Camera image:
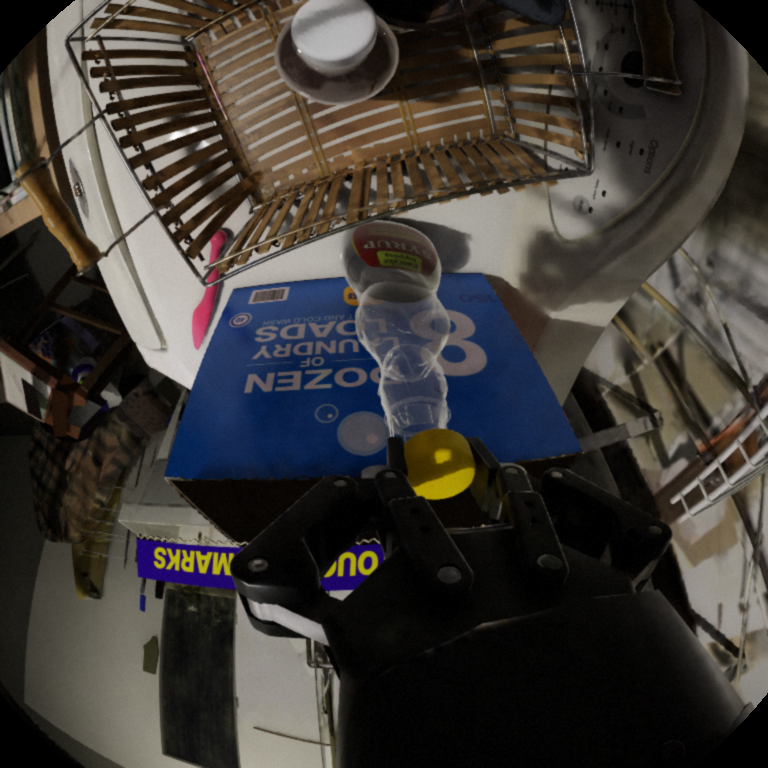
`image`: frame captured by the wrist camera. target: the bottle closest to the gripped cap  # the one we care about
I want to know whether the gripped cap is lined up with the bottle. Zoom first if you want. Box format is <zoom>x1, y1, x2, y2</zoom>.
<zoom>340, 390, 510, 560</zoom>
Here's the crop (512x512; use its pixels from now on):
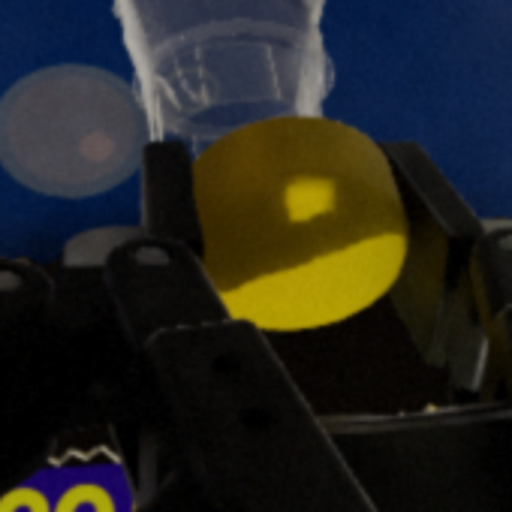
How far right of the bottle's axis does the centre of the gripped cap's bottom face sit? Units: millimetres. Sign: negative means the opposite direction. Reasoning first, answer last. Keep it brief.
Leading end at [286, 196], bottle at [238, 147]
Gap along the axis ≈ 11.0 mm
Pushed straight on, it lands at [275, 140]
Its miss has a component of 38.4 px right
Scale that way ≈ 5.91 px/mm
Offset = 38.4 / 5.91 = 6.5 mm
Answer: 6.5
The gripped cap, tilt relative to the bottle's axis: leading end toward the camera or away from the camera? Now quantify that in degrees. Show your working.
If it were straight, the gripped cap would be seen about 60° from end-on
It's seen about 45° from end-on
Its rear end leans 60 - 45 = 15° toward the camera, so its leading end points away from the camera
Answer: 15° away
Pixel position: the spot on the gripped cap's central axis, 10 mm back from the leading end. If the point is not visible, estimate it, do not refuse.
[295, 240]
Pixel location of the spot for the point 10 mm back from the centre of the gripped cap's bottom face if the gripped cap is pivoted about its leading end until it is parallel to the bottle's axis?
[296, 249]
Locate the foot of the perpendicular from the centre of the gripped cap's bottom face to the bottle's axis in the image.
[247, 203]
